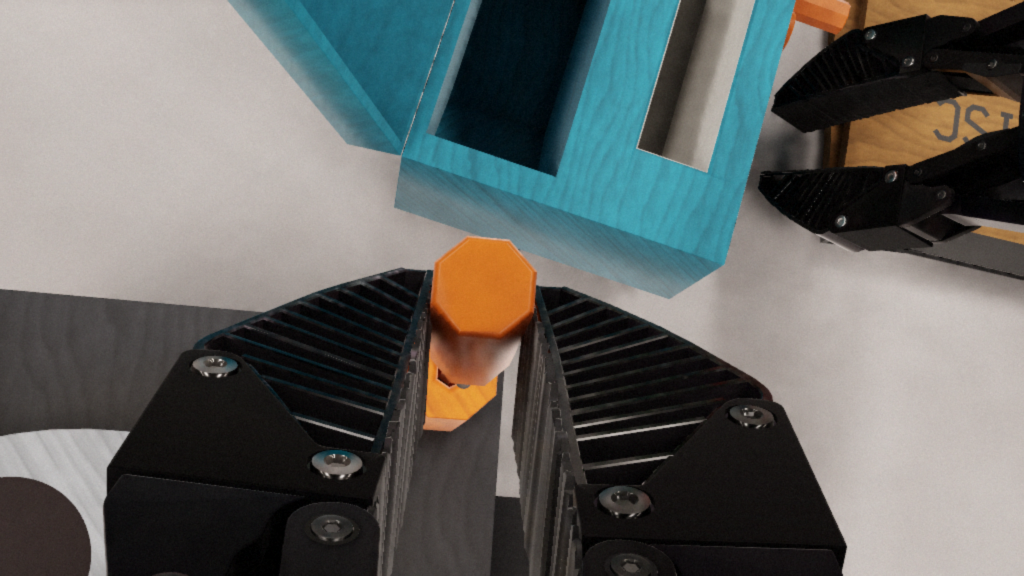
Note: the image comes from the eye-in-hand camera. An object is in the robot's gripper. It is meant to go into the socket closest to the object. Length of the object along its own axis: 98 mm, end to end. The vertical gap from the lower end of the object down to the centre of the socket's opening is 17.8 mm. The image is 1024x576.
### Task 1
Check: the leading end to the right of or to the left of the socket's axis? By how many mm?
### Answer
right, 1.2 mm
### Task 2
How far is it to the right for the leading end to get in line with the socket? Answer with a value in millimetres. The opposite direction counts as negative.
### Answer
-1.2
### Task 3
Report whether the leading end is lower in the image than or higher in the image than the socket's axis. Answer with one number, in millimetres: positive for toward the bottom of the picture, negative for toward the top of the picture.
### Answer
4.1
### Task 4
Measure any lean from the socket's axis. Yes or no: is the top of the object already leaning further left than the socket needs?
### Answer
yes
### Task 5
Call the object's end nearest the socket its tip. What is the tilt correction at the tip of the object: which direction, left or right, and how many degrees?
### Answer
Left, 4°
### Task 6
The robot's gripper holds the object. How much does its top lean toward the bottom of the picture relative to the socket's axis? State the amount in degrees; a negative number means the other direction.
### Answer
-2
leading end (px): [463, 381]
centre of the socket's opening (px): [451, 371]
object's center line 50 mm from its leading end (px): [471, 344]
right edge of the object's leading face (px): [471, 381]
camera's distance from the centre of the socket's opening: 26.7 cm
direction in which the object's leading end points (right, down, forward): [-0.07, 0.21, 0.97]
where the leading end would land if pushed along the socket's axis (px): [456, 389]
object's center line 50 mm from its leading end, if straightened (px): [491, 353]
